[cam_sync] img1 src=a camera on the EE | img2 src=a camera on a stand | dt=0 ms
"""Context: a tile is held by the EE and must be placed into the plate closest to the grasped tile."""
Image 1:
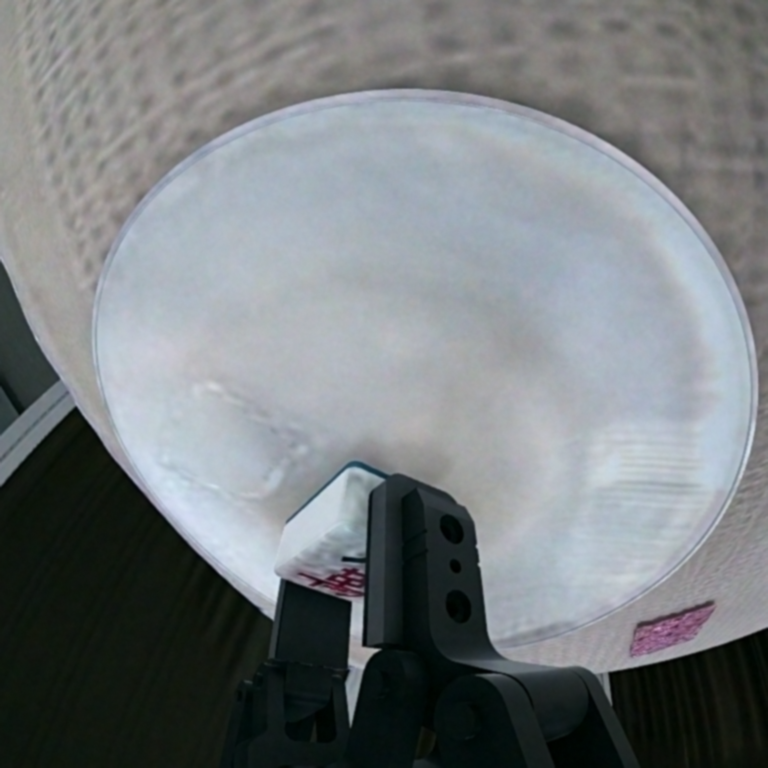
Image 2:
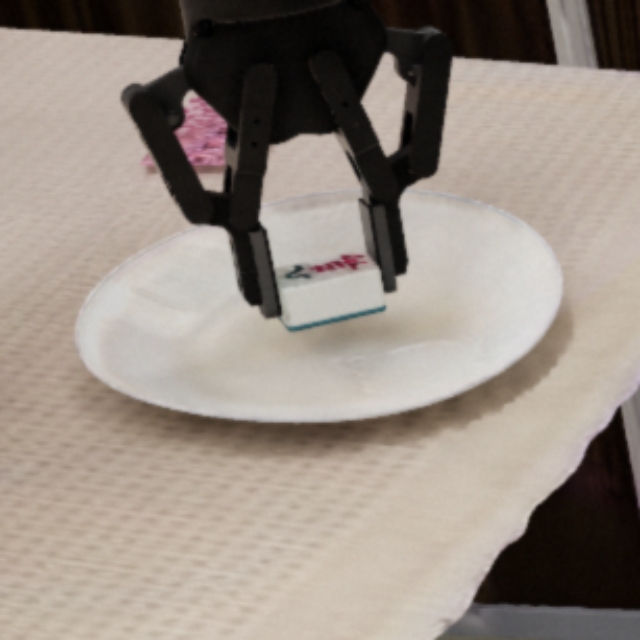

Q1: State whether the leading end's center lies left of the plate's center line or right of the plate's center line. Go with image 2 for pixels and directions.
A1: right

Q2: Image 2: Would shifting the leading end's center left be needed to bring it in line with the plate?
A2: yes

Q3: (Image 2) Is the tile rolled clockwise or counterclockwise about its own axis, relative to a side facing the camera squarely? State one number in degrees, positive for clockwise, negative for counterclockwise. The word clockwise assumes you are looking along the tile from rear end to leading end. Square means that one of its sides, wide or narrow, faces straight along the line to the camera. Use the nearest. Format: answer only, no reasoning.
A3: -9

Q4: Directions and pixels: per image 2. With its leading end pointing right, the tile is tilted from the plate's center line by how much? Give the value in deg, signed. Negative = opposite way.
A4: 3

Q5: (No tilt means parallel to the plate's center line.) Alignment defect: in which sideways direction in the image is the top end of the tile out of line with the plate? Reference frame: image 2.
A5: Left

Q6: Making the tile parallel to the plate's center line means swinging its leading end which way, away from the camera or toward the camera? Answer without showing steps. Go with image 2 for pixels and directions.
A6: away
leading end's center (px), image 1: [364, 515]
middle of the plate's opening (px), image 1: [373, 499]
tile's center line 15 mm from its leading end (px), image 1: [359, 562]
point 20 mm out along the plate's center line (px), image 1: [358, 558]
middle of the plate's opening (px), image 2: [326, 323]
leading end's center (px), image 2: [329, 311]
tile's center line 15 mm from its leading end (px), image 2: [323, 277]
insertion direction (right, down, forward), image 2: [0.08, 0.89, 0.44]
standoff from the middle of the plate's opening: 5.3 mm
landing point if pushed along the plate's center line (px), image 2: [331, 323]
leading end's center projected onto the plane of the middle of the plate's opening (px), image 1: [368, 501]

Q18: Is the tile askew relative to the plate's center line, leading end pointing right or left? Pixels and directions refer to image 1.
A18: left

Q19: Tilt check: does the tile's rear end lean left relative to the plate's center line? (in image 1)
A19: no
